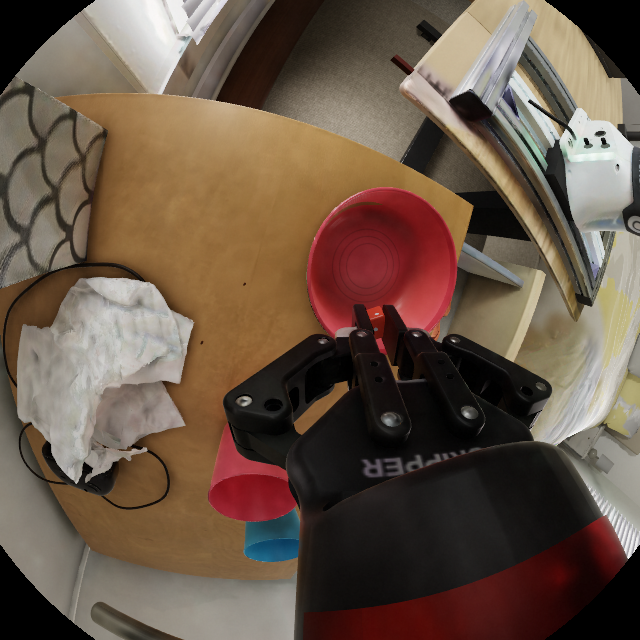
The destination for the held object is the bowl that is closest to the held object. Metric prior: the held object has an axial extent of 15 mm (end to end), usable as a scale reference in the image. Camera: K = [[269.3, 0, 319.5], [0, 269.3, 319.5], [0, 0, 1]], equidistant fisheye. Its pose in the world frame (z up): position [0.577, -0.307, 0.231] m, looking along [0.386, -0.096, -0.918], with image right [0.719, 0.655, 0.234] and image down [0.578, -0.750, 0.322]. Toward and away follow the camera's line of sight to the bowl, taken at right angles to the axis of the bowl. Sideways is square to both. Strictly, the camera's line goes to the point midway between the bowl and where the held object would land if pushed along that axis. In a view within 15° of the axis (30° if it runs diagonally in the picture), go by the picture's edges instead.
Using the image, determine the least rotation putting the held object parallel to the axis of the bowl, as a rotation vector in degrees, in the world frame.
[-14, 6, 0]
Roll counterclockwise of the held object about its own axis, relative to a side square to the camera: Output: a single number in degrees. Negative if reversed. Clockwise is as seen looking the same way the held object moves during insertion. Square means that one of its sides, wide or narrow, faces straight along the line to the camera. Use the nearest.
-2
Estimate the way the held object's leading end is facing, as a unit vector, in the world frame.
[0.11, 0.25, -0.96]
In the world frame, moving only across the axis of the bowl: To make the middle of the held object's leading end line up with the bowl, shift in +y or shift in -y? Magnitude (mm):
+y, 32.7 mm
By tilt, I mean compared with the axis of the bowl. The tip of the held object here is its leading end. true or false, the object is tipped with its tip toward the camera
false
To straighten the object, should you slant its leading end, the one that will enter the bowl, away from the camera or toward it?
toward
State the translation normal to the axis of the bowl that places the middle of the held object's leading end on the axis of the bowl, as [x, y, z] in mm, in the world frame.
[-3.4, 32.7, 0.0]
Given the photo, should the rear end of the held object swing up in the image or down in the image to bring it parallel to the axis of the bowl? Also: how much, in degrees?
Up, 12°
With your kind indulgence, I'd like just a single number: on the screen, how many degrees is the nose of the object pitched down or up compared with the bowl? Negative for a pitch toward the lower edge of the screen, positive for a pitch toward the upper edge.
+12°
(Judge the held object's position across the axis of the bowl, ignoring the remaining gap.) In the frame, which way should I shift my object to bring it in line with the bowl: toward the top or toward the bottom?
top
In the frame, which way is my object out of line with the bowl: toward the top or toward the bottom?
bottom
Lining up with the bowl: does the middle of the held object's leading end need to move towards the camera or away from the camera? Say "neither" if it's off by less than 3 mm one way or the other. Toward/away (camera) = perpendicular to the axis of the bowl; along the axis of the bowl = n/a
Away
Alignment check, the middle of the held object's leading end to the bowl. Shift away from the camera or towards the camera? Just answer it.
Away
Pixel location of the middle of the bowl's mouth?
(392,275)
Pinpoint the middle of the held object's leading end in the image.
(371,318)
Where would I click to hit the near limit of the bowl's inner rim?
(320,233)
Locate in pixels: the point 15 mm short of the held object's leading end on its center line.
(375,329)
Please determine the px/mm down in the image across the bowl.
1.4
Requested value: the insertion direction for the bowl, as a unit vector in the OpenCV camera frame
[-0.23, -0.32, 0.92]
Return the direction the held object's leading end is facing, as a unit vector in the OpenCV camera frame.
[0.01, -0.43, 0.90]
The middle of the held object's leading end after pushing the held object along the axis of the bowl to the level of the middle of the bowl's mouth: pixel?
(365,313)
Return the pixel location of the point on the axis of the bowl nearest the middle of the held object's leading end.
(400,278)
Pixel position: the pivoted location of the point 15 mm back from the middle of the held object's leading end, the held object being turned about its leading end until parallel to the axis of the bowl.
(381,326)
